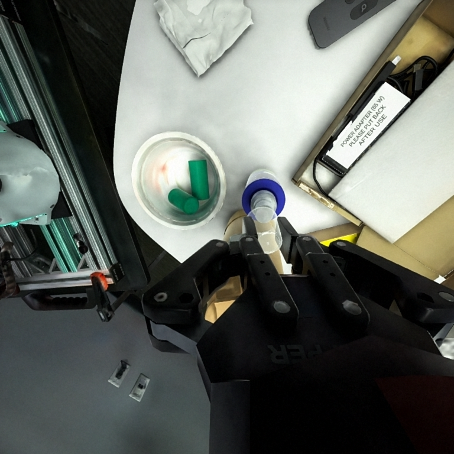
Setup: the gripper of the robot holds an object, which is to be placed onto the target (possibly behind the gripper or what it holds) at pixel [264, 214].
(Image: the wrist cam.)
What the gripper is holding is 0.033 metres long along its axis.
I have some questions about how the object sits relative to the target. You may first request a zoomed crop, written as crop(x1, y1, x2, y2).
crop(210, 170, 310, 270)
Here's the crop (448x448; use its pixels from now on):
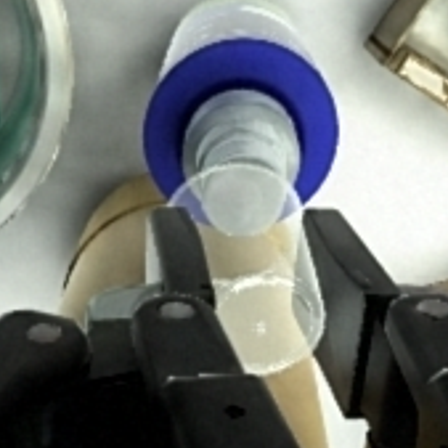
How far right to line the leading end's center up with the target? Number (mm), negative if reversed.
2.5
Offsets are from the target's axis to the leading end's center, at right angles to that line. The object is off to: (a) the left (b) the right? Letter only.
a
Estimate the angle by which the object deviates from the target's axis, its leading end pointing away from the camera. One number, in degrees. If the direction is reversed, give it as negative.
-13
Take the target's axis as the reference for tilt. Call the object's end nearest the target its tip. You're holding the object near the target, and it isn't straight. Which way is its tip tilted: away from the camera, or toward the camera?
toward
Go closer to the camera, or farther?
Closer.
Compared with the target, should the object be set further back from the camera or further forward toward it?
Further forward
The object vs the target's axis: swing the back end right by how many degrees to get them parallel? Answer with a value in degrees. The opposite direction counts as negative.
-8
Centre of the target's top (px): (243, 198)
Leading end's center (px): (231, 225)
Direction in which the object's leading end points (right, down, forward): [-0.01, -0.54, 0.84]
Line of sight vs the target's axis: 17°
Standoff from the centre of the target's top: 14.0 mm
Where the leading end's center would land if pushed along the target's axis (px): (231, 203)
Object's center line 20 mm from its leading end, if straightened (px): (232, 262)
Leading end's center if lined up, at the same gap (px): (244, 219)
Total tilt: 15°
